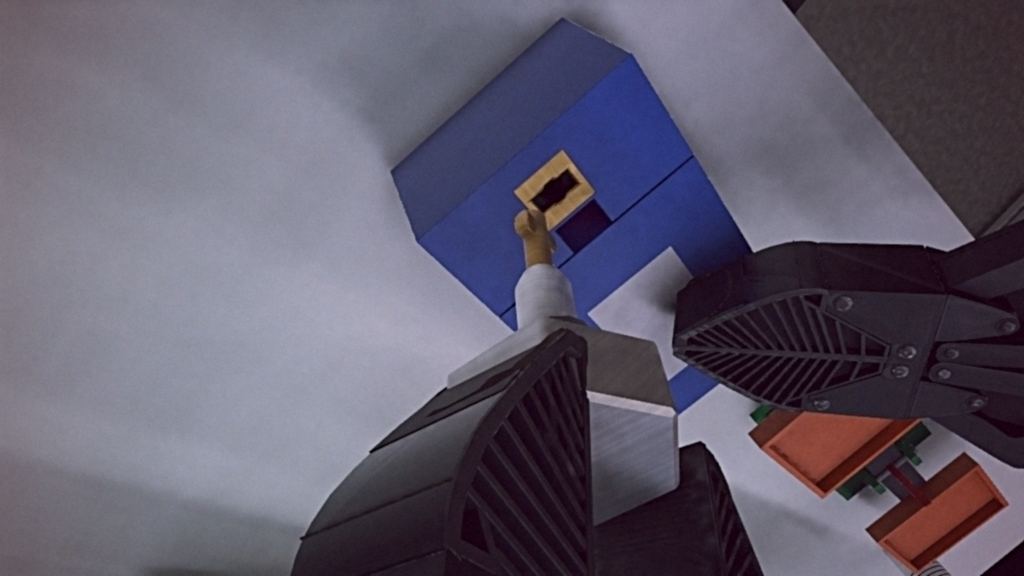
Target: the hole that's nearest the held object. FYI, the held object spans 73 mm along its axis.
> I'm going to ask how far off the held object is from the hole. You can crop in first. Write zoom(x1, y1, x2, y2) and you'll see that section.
zoom(370, 50, 660, 340)
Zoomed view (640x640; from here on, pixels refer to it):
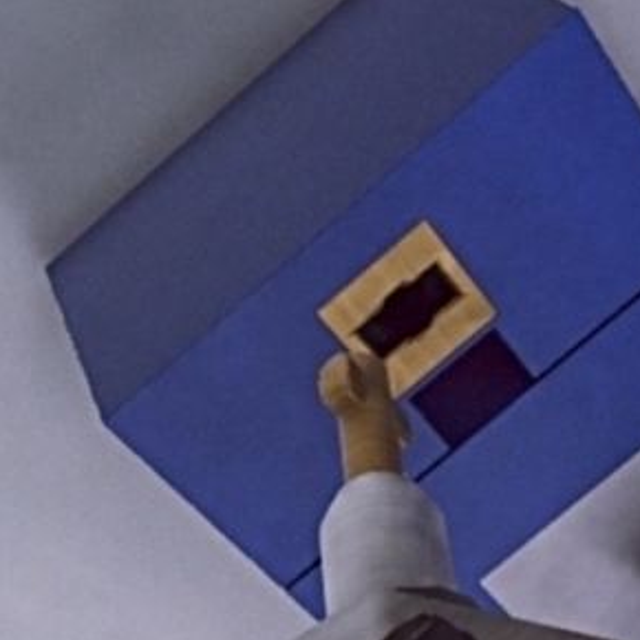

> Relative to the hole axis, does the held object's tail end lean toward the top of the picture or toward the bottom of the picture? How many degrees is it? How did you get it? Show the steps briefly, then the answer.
Leading end at x=359, y=360
30 mm back along its center line: x=383, y=539
If it were straight, that would be at x=459, y=496
The difference has a component of 38.2 px toward the bottom of the picture
At about 8.93 px/mm, that's 38.2 / 8.93 = 4.3 mm
Its tail end leans asin(4.3 / 30) = 8° that way, so its leading end points toward the top of the picture
Answer: 8° down

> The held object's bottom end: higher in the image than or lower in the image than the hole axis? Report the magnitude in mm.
6.1 mm higher

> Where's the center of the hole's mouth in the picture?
x=409, y=313

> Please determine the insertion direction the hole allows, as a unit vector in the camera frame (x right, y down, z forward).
[-0.29, -0.52, 0.81]

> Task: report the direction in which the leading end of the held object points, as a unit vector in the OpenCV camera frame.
[-0.05, -0.65, 0.76]

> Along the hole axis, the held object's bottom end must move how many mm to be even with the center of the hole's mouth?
22.7 mm

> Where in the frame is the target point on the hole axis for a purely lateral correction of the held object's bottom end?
x=477, y=392

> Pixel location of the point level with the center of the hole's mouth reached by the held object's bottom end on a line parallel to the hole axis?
x=301, y=282
